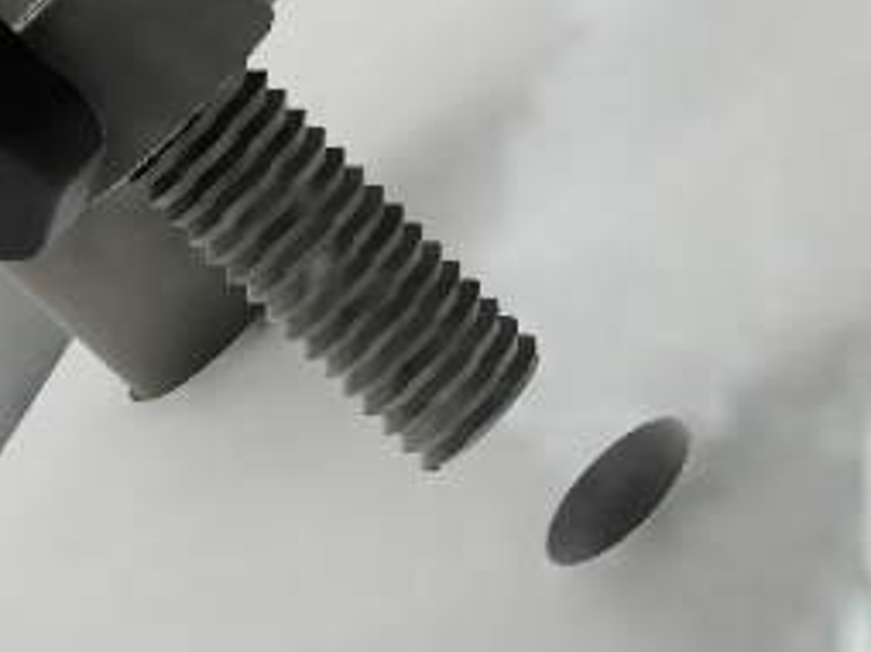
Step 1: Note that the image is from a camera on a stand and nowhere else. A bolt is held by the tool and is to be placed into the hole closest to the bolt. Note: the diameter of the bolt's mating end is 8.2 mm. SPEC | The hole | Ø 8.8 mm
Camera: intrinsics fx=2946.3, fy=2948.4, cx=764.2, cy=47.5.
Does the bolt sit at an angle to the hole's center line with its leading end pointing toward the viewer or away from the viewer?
Toward

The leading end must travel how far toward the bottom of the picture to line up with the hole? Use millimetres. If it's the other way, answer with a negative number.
-2

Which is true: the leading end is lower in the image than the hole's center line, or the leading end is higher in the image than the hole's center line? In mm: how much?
2 mm lower

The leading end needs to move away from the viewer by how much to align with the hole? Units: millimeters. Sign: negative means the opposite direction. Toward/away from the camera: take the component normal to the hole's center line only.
-1

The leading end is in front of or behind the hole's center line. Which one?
Behind
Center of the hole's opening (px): [617, 488]
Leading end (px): [484, 409]
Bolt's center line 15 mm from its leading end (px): [261, 190]
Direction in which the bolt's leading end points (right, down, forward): [0.68, 0.71, 0.20]

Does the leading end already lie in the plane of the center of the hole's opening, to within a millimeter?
No
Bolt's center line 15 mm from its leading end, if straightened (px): [266, 197]
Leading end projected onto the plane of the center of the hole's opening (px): [584, 506]
